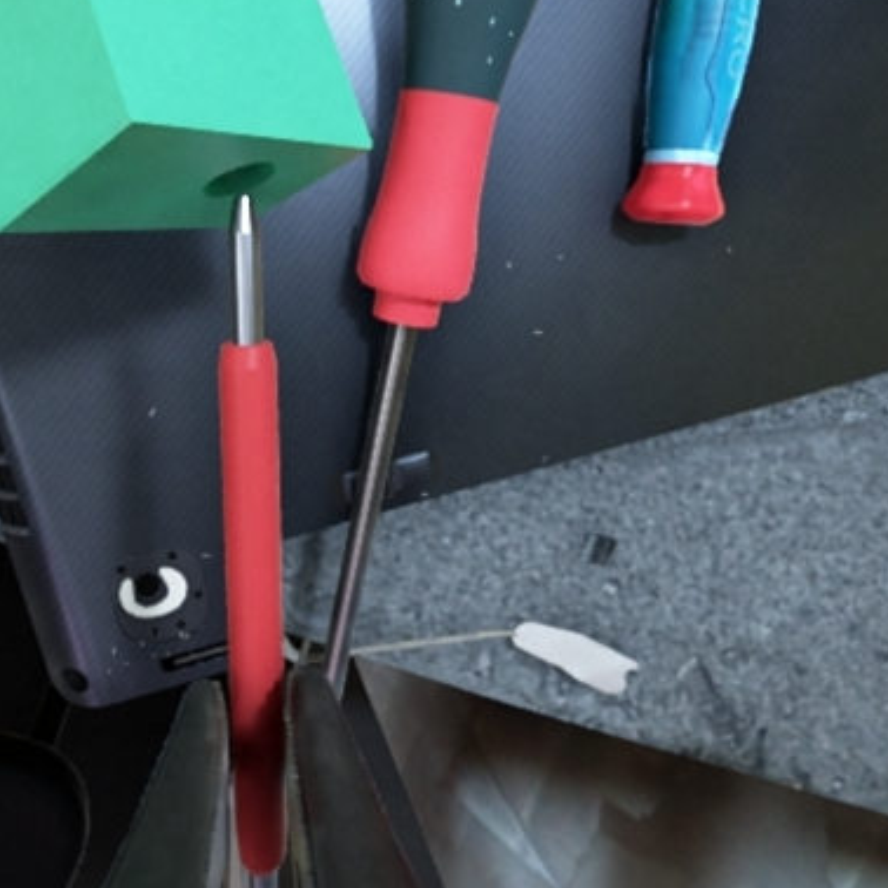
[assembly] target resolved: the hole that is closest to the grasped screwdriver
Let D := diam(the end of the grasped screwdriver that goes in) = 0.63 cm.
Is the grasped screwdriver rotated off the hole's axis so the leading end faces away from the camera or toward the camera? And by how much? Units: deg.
16° toward
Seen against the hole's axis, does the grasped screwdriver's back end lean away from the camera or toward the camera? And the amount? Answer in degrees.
16° away
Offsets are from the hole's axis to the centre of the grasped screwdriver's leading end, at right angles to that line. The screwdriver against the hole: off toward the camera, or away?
away
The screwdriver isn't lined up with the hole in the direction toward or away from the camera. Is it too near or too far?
Too far
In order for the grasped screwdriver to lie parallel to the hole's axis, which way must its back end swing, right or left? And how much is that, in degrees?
18° right
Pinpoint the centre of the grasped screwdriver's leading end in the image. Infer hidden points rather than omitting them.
(242, 195)
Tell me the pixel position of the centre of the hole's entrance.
(239, 180)
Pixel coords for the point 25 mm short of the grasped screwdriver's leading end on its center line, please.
(249, 415)
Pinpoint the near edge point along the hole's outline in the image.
(235, 168)
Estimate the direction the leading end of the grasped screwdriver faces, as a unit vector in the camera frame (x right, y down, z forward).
[-0.02, -0.99, -0.17]
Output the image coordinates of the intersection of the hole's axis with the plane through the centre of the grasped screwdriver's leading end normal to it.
(241, 185)
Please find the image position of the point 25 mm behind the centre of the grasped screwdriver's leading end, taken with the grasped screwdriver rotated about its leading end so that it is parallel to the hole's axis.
(317, 410)
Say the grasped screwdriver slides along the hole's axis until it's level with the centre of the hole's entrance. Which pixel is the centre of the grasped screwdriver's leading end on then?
(240, 190)
